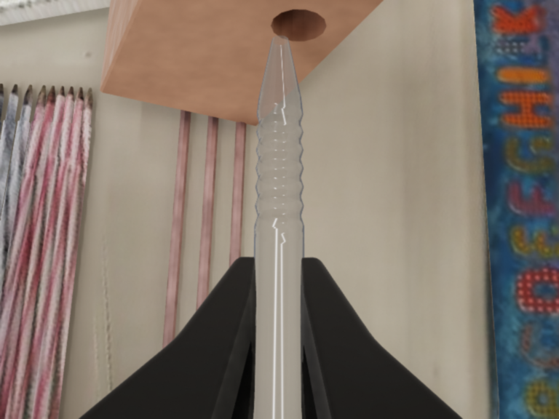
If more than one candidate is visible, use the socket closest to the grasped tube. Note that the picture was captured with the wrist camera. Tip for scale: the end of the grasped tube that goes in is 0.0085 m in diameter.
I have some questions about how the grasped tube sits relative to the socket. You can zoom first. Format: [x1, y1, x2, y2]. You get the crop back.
[200, 0, 410, 210]
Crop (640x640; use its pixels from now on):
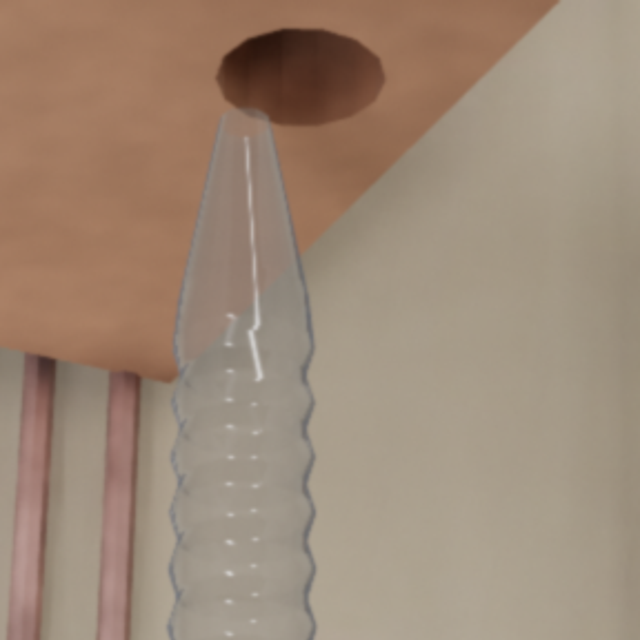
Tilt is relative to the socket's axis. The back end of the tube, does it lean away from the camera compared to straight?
No
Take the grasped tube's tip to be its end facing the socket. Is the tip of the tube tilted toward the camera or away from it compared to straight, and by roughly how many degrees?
Away from the camera, 2°
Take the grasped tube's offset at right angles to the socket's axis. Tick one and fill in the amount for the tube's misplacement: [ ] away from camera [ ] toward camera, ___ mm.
Away from camera, 1.6 mm
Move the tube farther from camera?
No
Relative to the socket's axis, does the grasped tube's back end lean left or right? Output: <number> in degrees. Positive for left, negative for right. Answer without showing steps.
-1
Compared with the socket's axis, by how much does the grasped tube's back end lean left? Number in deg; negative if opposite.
-1
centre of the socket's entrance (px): [300, 79]
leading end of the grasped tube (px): [244, 122]
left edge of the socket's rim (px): [215, 77]
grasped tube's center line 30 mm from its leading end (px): [242, 512]
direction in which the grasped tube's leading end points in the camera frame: [0.00, -0.94, 0.34]
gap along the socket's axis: 2.5 mm
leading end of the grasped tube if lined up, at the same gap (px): [300, 110]
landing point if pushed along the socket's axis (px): [245, 91]
